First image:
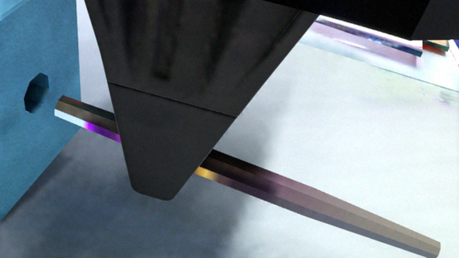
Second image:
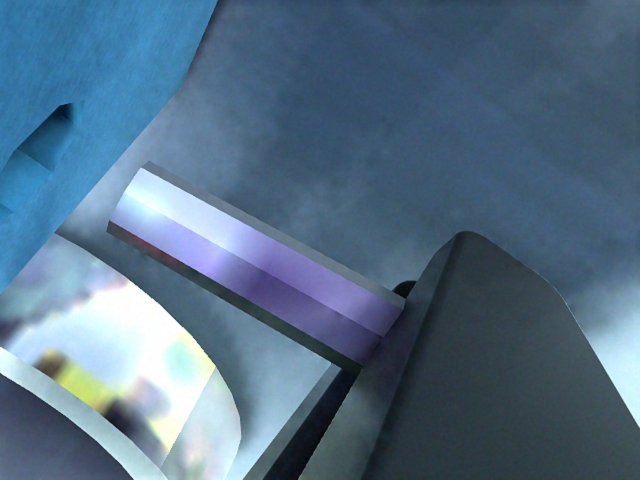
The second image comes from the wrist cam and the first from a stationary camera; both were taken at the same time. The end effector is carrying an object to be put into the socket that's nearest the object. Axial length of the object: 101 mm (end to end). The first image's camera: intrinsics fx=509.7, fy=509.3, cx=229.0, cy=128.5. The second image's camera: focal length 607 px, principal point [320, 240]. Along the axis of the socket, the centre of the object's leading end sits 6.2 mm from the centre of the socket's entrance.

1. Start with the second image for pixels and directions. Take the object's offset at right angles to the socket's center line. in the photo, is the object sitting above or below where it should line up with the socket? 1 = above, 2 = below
1

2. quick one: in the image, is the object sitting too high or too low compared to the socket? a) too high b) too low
a

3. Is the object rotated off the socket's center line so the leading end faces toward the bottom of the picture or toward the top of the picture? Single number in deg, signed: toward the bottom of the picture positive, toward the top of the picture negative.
6

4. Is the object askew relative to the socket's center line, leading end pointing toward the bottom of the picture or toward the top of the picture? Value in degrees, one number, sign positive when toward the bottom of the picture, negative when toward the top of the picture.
6

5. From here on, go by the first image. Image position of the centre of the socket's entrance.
[37, 93]

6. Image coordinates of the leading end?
[60, 105]

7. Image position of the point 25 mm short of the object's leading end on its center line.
[150, 140]

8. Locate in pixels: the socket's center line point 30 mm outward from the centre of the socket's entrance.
[145, 130]

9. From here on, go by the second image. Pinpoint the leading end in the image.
[127, 195]

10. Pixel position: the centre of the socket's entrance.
[35, 163]

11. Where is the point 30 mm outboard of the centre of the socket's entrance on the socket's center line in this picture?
[371, 392]

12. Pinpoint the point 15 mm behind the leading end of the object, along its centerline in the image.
[304, 294]

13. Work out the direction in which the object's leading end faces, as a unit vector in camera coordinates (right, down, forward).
[-0.85, -0.49, -0.19]

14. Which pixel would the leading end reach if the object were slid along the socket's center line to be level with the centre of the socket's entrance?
[52, 143]

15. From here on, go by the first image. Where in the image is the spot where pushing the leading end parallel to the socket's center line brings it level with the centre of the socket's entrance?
[38, 98]
